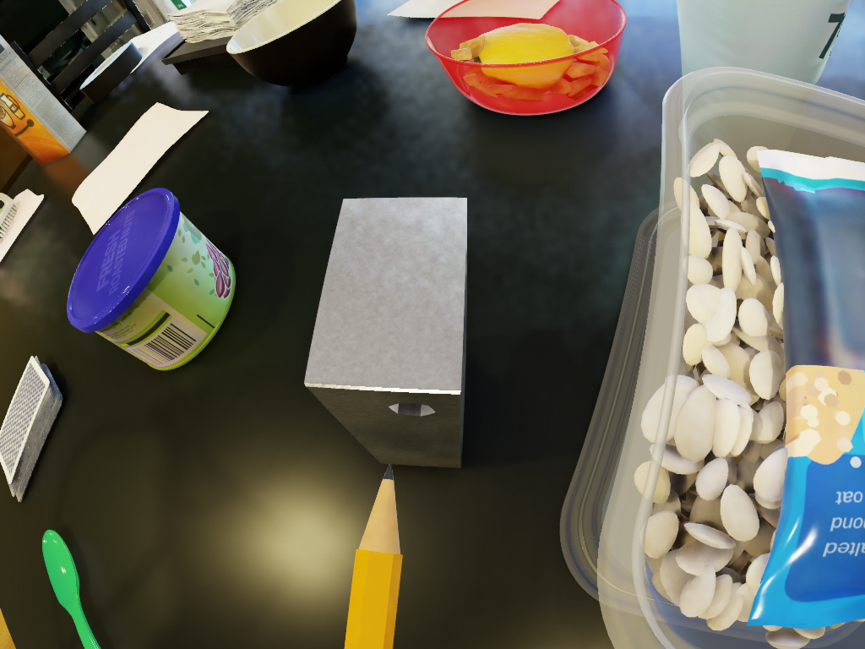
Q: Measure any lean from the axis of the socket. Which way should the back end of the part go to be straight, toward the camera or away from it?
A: Away from the camera, by 2.7°.

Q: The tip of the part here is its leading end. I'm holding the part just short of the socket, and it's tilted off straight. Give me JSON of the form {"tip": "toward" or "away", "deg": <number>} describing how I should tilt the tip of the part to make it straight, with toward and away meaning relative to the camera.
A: {"tip": "toward", "deg": 2.7}

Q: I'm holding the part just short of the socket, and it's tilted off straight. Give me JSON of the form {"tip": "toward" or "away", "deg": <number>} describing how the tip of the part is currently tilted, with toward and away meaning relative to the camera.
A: {"tip": "away", "deg": 2.7}

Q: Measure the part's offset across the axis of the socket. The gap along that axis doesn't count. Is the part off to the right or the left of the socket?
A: It's off to the left.

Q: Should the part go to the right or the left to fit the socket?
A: It should go to the right.

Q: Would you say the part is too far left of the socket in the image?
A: Yes

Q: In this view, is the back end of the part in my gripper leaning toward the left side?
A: Yes

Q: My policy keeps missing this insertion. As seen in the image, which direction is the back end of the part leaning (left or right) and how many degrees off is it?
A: Left, 1.9 degrees

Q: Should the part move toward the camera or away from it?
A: away
